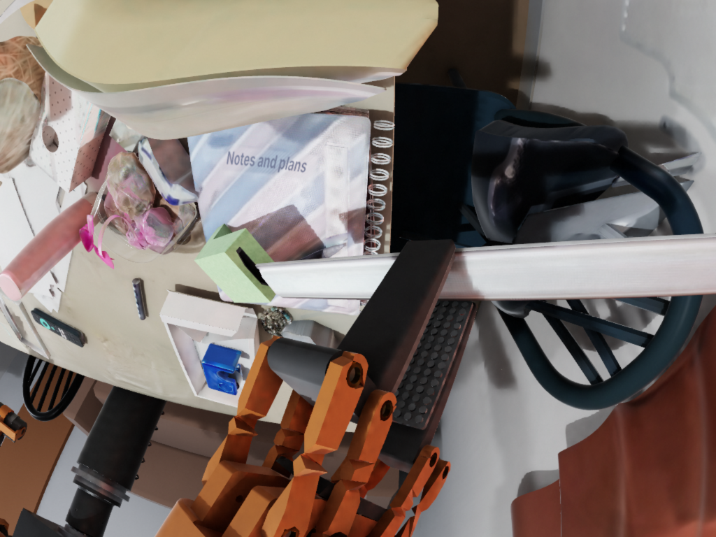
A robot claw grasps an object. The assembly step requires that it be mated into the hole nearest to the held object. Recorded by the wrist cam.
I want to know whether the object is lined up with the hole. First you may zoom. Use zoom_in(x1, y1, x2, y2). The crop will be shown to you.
zoom_in(170, 170, 430, 430)
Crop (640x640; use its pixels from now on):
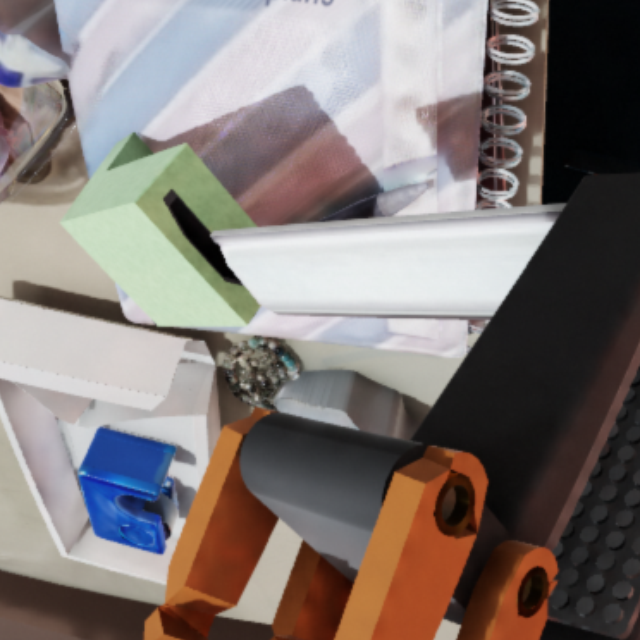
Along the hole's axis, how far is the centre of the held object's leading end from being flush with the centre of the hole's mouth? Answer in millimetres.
28.5 mm
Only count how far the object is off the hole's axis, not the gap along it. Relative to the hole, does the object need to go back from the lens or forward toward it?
Back from the lens, 7.2 mm.
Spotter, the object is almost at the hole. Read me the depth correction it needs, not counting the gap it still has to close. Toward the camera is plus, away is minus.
-7.2 mm
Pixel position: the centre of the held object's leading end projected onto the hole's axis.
[262, 238]
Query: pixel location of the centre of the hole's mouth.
[208, 245]
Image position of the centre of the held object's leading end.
[244, 277]
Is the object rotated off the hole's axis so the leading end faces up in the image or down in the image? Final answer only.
Up
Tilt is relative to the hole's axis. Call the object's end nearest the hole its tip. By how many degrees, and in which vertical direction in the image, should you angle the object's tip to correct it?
2° down
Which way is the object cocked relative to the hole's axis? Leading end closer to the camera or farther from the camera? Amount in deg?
5 degrees closer
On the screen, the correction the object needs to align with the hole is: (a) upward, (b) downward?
(a) upward
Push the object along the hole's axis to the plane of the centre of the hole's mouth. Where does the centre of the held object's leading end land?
[190, 281]
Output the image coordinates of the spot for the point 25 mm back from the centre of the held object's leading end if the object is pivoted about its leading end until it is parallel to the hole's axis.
[301, 272]
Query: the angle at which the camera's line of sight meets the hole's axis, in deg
31
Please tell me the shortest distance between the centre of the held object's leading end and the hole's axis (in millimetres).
12.1
